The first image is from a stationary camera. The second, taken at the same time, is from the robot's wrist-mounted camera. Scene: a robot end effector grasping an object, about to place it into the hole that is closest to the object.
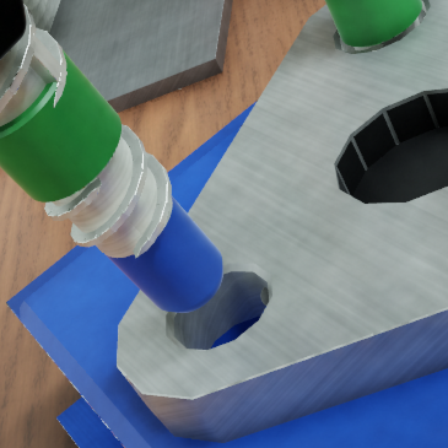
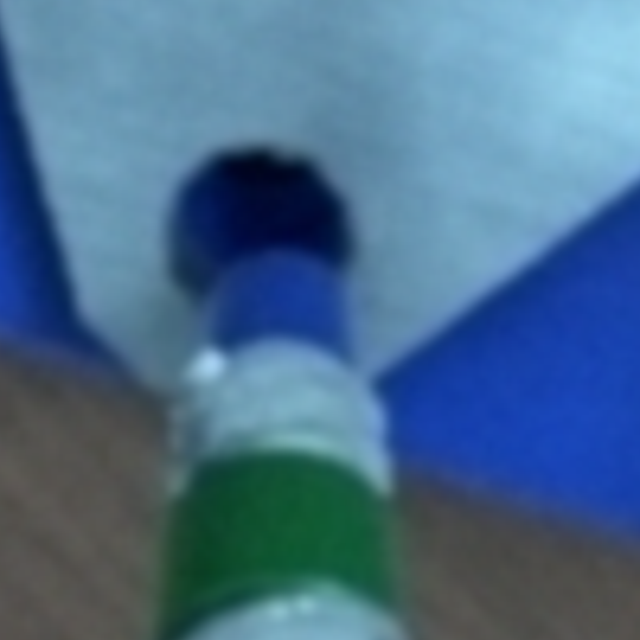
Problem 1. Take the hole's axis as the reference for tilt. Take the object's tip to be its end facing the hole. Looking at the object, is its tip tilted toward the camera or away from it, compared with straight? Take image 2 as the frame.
toward

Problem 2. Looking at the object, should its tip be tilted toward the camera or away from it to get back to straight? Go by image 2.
away

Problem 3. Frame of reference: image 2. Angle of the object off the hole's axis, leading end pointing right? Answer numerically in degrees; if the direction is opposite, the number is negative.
-1

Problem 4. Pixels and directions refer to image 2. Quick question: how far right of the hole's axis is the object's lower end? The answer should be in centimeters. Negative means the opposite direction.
+0.27

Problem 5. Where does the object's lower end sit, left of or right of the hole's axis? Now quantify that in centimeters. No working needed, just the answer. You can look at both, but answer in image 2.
Right, 0.27 cm

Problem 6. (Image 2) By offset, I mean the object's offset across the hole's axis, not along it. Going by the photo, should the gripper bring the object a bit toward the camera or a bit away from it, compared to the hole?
A bit toward the camera, 3.2 mm.
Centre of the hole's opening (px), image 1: (217, 305)
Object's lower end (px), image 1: (194, 285)
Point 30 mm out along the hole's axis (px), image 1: (146, 194)
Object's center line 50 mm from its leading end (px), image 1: (31, 110)
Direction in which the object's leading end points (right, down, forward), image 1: [0.54, 0.50, 0.68]
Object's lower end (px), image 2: (279, 298)
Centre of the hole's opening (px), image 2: (259, 239)
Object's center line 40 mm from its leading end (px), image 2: (279, 543)
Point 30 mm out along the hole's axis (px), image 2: (250, 346)
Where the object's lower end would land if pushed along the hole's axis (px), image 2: (280, 266)
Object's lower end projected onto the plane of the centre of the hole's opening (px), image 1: (217, 320)
